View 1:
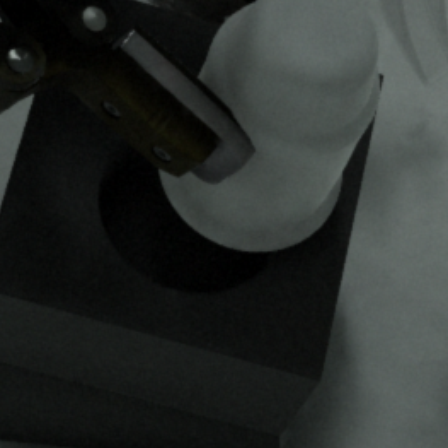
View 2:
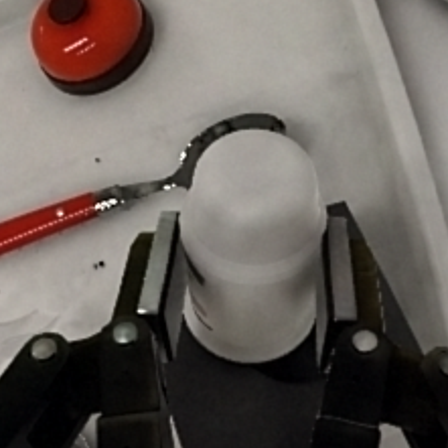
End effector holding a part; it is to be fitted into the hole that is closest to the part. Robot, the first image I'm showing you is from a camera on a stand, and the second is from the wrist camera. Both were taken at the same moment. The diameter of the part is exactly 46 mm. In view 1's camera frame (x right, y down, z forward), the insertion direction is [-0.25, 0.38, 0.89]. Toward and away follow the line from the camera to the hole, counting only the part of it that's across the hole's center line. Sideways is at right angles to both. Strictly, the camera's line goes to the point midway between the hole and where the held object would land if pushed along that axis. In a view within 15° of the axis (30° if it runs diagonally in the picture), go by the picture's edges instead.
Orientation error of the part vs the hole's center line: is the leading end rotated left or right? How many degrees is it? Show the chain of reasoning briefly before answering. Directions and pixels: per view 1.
Leading end at (250, 164)
50 mm back along its center line: (296, 71)
If it were straight, that would be at (296, 69)
The difference has a component of 1.5 px right
At about 4.52 px/mm, that's 1.5 / 4.52 = 0.3 mm
Its tail end leans asin(0.3 / 50) = 0° that way
Final answer: 0°
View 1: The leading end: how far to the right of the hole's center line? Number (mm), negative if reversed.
8.7
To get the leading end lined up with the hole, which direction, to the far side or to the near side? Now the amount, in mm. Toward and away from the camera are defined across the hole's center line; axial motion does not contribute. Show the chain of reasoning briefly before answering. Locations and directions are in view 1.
View 1: leading end at (250, 164), hole at (194, 202)
View 2: leading end at (250, 298), hole at (297, 317)
Let g be the gap along the axis, d the offset away from view 1's camera, and s the offset to the right in view 1
s ≈ 8.7 mm
In view 1 it looks 14.1 mm out along the axis: 0.44 g + 0.9 d - 0.02 s = 14.1
In view 2 it looks 3.1 mm out along the axis: 0.41 g - 0.36 d + 0.84 s = 3.1
Solving: g = 2.6 mm, d = 14.6 mm
Final answer: 14.6 mm to the near side
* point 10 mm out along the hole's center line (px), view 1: (201, 186)
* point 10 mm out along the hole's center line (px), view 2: (299, 305)
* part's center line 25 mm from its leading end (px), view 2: (251, 261)
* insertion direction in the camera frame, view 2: [-0.04, 0.45, 0.89]
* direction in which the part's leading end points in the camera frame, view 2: [-0.05, 0.45, 0.89]
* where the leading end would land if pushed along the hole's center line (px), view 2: (250, 301)
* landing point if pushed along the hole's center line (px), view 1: (248, 169)
